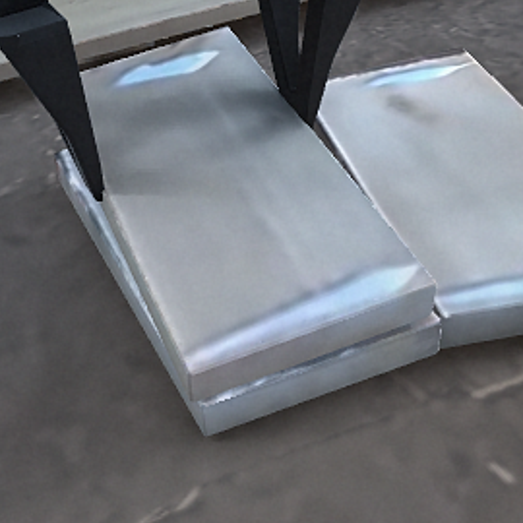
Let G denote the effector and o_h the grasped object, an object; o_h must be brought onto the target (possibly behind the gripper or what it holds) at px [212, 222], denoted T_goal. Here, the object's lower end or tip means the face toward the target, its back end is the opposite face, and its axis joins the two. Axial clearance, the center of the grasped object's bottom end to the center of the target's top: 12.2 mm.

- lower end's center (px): (213, 196)
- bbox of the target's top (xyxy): [47, 97, 443, 412]
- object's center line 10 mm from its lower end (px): (212, 175)
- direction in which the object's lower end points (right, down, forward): [0.13, 0.71, 0.69]
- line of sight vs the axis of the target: 51.7°
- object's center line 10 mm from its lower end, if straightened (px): (211, 173)
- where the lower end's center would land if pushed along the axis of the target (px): (216, 223)
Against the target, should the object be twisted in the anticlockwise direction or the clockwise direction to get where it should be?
anticlockwise
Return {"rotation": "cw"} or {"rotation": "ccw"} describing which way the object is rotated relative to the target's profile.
{"rotation": "cw"}
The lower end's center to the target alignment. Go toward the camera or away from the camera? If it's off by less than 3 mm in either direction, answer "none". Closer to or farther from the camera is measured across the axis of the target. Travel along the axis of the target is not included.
none
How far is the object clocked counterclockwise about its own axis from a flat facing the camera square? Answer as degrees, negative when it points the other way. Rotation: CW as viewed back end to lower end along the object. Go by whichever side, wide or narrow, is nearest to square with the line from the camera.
+20.2
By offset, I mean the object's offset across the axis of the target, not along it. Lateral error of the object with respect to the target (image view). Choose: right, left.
Right
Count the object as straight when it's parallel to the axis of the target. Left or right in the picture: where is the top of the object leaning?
Right
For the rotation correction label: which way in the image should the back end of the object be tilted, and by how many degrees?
Left, 1.6°
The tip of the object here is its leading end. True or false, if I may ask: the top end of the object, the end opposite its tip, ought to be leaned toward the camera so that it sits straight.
False
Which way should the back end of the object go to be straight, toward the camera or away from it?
Away from the camera, by 6.7°.
